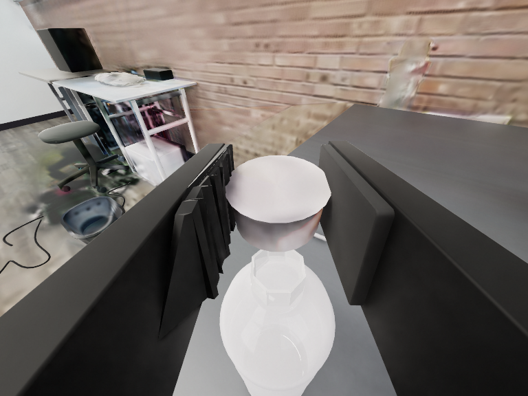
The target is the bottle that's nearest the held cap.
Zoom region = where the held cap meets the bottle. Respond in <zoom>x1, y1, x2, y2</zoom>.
<zoom>170, 150, 370, 350</zoom>
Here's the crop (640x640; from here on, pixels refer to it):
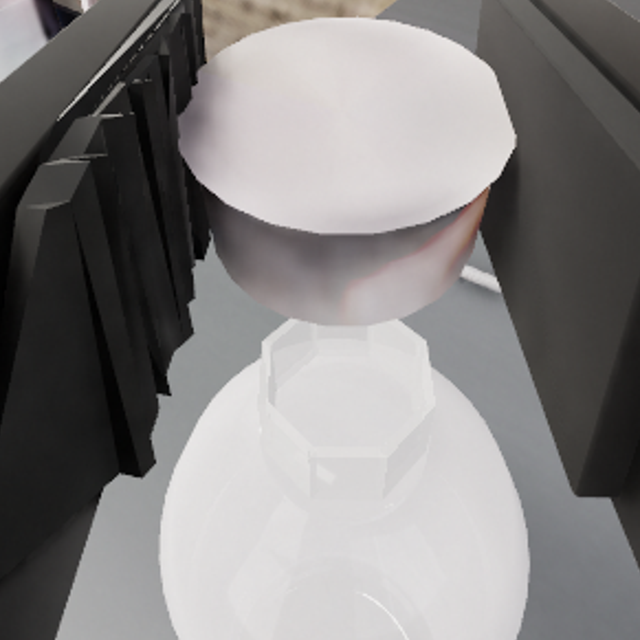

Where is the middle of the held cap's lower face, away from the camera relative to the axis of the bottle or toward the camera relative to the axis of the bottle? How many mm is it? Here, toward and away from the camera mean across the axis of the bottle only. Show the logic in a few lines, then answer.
Lower end at (342,212), bottle at (345,371)
Gap along the axis ≈ 28.3 mm
Pushed straight on, it lands at (339,346)
Its miss has a component of 24.3 px away from the camera
Scale that way ≈ 6.06 px/mm
Offset = 24.3 / 6.06 = 4.0 mm
=> Away, 4.0 mm
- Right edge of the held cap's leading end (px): (475,216)
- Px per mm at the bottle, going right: 7.0
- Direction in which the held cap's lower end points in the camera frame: [0.04, 0.73, 0.68]
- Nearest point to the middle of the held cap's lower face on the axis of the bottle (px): (348,237)
